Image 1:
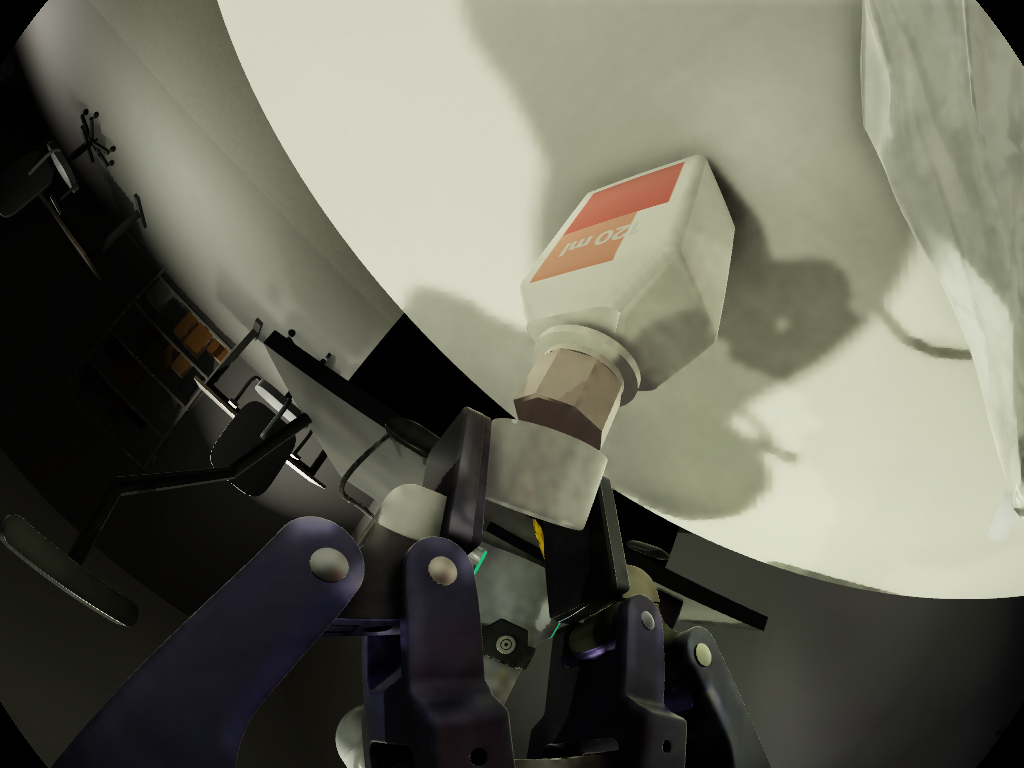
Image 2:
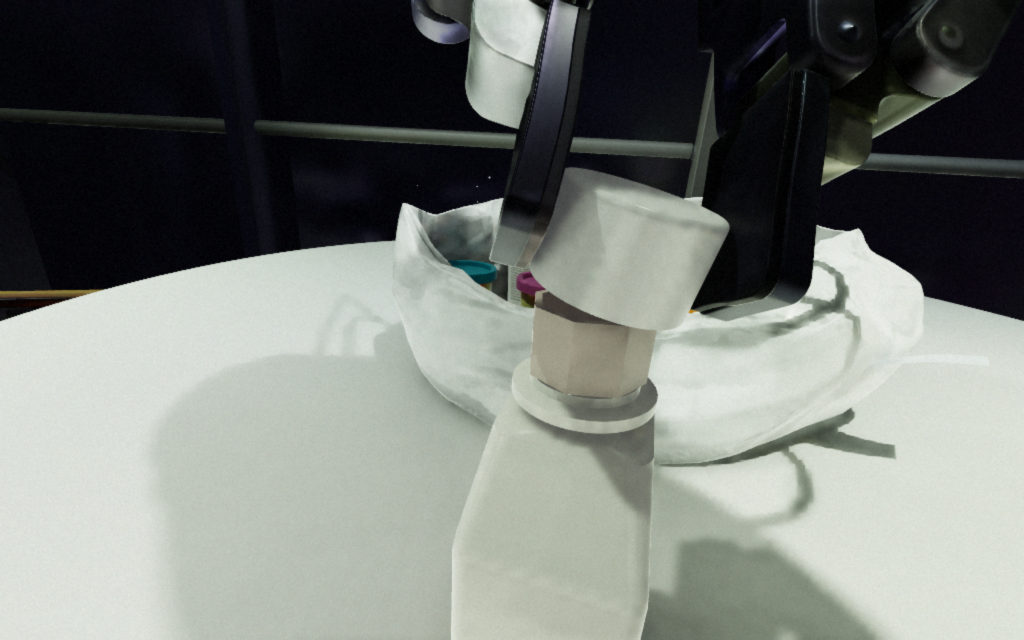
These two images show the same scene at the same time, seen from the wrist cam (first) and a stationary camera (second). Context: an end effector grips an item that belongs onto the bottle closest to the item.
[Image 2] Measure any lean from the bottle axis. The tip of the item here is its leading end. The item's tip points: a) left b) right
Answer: a
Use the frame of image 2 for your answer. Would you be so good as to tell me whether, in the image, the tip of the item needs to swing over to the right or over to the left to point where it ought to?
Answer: It needs to swing 13° over to the right.
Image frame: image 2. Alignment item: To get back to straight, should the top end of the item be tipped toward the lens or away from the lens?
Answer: The top end should be tipped 5° away from the lens.
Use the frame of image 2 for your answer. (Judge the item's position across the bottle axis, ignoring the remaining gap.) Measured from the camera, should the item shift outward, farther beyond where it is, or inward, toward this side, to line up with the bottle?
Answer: Outward
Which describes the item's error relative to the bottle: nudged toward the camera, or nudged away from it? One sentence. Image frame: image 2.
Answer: It's nudged toward the camera.
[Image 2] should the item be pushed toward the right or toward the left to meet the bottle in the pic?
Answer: toward the left
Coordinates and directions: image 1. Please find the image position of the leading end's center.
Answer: (548, 443)
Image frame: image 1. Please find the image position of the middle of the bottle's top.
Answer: (557, 425)
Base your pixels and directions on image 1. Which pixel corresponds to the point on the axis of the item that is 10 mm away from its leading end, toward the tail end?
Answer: (535, 481)
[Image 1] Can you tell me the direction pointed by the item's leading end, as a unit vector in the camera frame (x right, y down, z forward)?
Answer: [0.35, -0.89, 0.31]
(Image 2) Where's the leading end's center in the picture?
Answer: (606, 287)
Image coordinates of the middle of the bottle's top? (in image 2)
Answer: (594, 302)
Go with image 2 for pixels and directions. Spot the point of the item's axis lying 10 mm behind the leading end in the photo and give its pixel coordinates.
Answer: (626, 237)
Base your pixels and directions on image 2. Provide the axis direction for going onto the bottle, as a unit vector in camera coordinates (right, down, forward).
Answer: [-0.06, 0.94, 0.34]
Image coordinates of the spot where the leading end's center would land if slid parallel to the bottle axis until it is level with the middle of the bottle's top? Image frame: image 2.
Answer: (603, 306)
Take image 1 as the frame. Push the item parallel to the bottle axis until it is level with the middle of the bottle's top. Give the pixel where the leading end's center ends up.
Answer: (555, 430)
